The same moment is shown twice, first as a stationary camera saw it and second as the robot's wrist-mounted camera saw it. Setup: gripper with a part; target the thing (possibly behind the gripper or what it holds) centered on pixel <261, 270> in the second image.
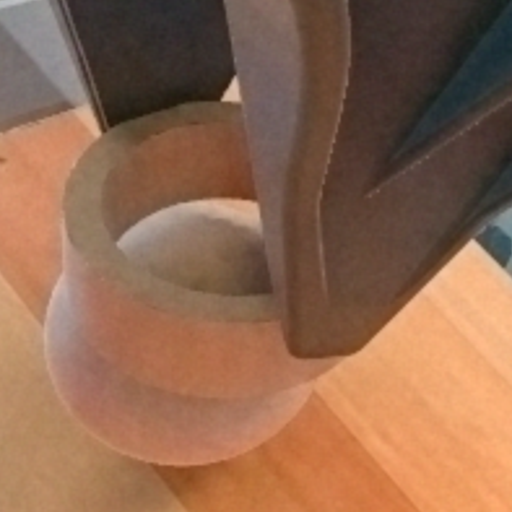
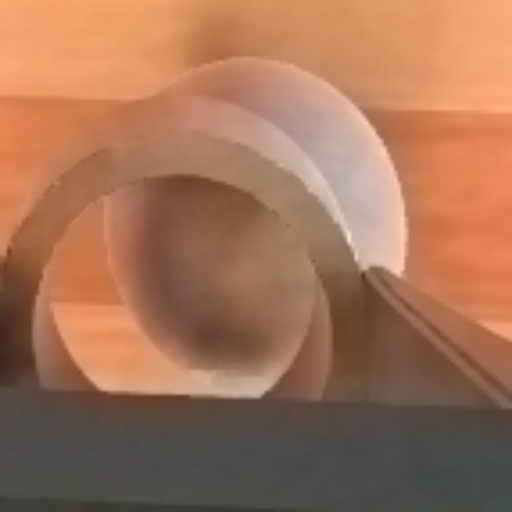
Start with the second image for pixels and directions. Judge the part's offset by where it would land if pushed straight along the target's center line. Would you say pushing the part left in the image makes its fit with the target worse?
Yes
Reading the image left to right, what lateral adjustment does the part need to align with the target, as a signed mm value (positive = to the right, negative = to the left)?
+9.6 mm
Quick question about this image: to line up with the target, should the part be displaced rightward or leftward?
It should be displaced rightward.
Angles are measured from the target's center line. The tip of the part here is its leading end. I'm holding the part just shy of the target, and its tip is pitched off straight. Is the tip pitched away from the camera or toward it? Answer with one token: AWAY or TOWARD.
TOWARD
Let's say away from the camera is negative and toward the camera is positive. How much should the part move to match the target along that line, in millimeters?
-1.0 mm
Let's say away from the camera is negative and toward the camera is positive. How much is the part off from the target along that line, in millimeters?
+1.0 mm
